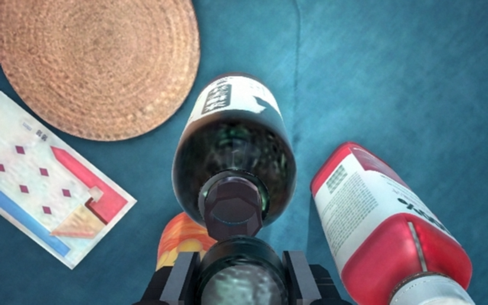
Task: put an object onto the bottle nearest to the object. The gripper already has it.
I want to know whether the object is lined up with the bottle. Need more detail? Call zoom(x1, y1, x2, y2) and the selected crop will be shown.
zoom(180, 135, 350, 305)
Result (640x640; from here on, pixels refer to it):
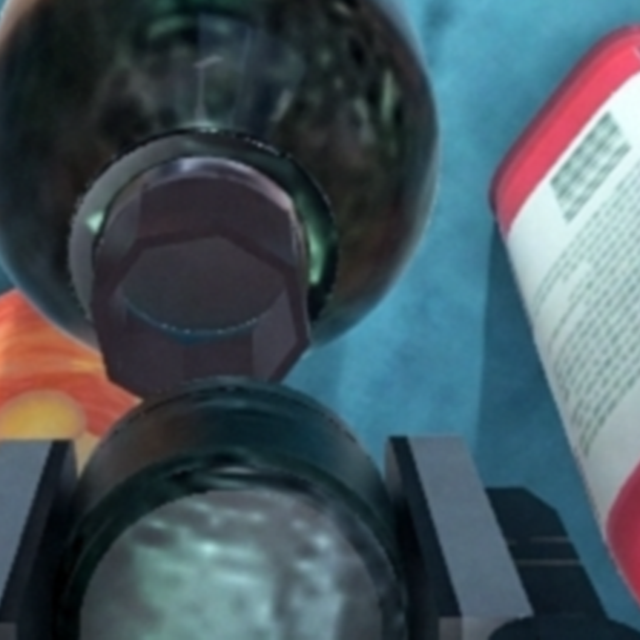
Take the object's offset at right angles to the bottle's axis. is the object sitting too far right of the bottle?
yes
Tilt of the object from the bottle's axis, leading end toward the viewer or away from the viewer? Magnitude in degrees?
Away, 9 degrees
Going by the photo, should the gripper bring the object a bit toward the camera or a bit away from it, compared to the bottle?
A bit toward the camera, 4.3 mm.
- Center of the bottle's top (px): [200, 324]
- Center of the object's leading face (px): [230, 529]
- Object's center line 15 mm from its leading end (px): [231, 610]
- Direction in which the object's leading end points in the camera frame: [-0.01, -0.16, 0.99]
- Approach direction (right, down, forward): [-0.01, -0.32, 0.95]
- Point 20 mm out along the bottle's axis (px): [197, 421]
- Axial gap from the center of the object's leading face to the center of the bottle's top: 31.2 mm
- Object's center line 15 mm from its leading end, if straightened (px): [230, 636]
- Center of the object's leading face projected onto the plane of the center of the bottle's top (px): [229, 360]
